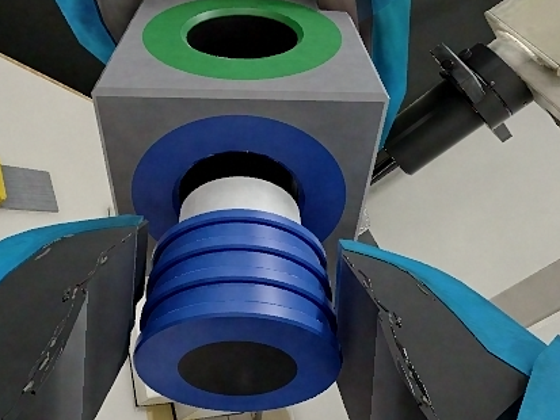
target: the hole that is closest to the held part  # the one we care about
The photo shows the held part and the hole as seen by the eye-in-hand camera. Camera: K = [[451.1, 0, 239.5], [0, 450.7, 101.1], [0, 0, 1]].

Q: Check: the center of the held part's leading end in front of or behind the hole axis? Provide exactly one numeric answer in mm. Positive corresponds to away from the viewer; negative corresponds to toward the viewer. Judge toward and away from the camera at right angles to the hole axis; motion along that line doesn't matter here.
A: 2.6

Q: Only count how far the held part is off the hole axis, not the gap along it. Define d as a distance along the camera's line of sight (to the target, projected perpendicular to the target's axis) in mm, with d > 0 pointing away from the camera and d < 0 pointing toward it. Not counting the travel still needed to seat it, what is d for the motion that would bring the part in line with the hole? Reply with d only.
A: -2.6

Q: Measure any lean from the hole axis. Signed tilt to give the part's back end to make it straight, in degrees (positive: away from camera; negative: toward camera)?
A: -3°

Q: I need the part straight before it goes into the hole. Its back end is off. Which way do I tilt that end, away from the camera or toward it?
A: Toward the camera.
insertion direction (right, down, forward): [0.02, -0.55, 0.84]
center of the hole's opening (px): x=238, y=202
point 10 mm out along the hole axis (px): x=237, y=230
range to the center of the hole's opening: 12.6 cm
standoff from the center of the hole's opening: 2.7 mm
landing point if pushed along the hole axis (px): x=240, y=208
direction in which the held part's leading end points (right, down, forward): [0.01, -0.59, 0.81]
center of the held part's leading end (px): x=239, y=216
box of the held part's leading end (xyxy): [180, 173, 298, 252]
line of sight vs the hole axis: 46°
